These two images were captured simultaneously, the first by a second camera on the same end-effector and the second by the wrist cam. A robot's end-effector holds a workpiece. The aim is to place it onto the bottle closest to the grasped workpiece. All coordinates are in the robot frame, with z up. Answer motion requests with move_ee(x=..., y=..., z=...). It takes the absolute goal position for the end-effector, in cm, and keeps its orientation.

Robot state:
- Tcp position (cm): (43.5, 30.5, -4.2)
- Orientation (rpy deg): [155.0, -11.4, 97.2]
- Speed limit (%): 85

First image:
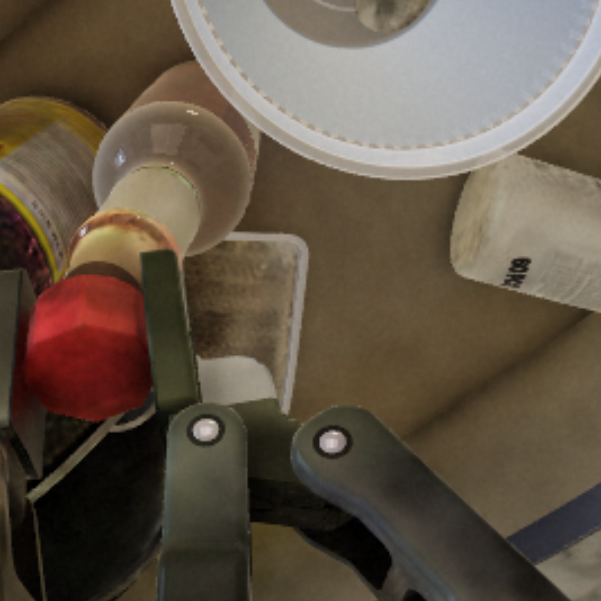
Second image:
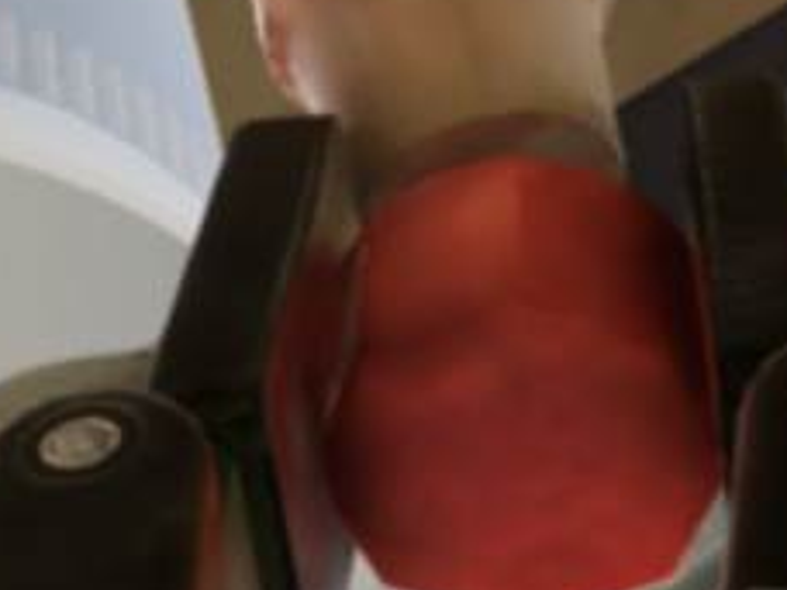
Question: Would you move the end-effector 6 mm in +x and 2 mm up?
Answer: move_ee(x=44.1, y=30.5, z=-4.0)
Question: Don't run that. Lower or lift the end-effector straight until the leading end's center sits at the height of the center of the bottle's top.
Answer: move_ee(x=43.5, y=30.5, z=-5.2)
